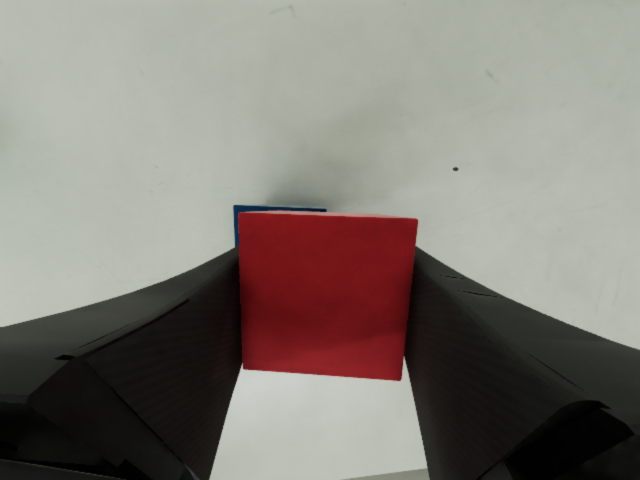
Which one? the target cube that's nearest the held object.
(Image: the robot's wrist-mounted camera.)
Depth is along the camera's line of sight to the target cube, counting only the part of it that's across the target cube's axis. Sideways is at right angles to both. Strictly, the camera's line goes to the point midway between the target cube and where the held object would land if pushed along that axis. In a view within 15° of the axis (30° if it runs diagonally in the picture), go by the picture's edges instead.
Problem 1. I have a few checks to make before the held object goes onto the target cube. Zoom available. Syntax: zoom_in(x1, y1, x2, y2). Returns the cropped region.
zoom_in(190, 50, 520, 380)
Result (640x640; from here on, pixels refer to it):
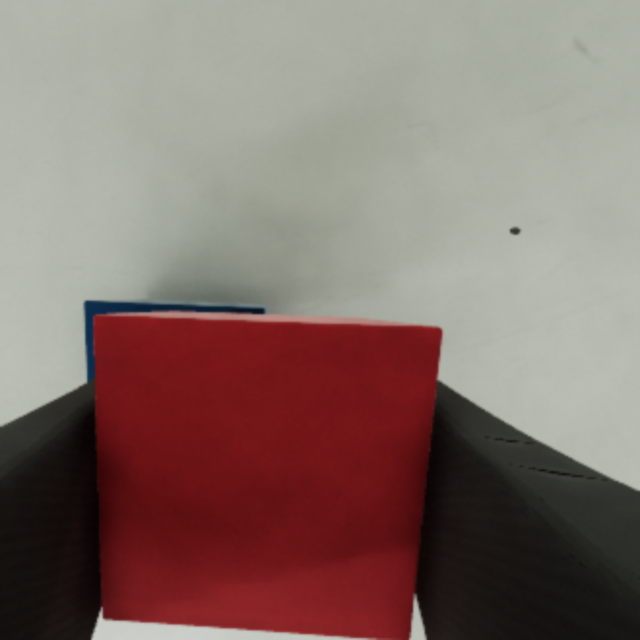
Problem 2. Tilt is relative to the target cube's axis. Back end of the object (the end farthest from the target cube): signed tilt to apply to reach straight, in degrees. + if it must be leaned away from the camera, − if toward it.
2°
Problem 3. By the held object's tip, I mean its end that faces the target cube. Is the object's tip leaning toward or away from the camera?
It's leaning away from the camera.
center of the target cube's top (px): [172, 393]
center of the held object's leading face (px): [264, 406]
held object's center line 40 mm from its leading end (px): [259, 460]
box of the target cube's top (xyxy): [81, 299, 266, 482]
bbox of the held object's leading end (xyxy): [173, 311, 363, 496]
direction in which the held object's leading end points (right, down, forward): [0.05, -0.15, 0.99]
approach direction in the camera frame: [0.06, -0.18, 0.98]
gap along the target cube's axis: 1.7 mm
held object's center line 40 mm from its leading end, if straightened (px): [258, 468]
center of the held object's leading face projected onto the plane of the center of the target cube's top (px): [264, 404]
